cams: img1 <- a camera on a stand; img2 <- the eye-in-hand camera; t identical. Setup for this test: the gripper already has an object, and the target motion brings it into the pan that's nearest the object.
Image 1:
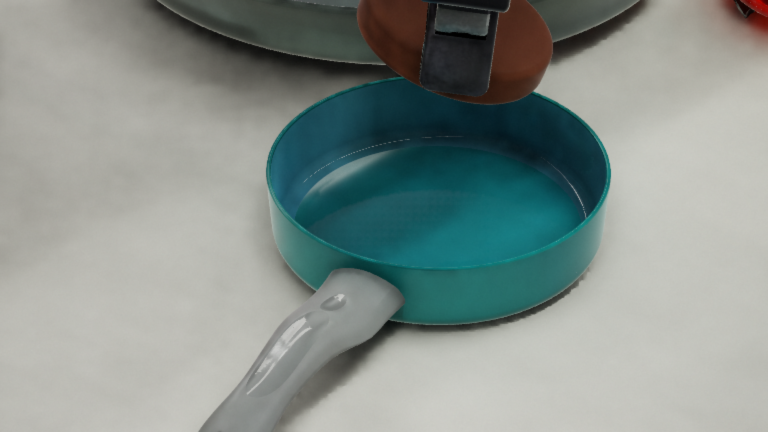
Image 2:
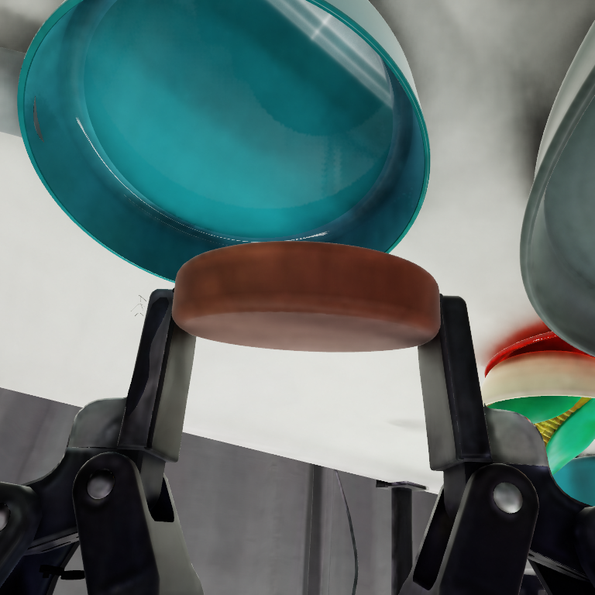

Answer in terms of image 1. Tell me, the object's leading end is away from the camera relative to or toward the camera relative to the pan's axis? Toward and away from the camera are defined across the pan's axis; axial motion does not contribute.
Away

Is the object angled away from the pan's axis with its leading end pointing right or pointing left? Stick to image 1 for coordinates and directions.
Left

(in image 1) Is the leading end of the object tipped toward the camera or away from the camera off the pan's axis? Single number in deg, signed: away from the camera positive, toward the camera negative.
+1
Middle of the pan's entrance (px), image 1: [438, 166]
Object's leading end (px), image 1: [448, 45]
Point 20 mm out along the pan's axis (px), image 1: [438, 115]
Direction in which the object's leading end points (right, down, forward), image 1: [-0.33, 0.75, 0.58]
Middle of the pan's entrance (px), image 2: [230, 191]
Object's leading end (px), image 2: [308, 284]
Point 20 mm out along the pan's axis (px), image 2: [219, 243]
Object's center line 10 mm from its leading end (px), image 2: [307, 322]
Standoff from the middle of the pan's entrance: 31.6 mm
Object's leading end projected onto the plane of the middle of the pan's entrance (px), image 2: [313, 196]
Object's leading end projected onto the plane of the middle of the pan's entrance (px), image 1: [447, 125]

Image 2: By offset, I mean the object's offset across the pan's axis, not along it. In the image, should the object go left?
Yes
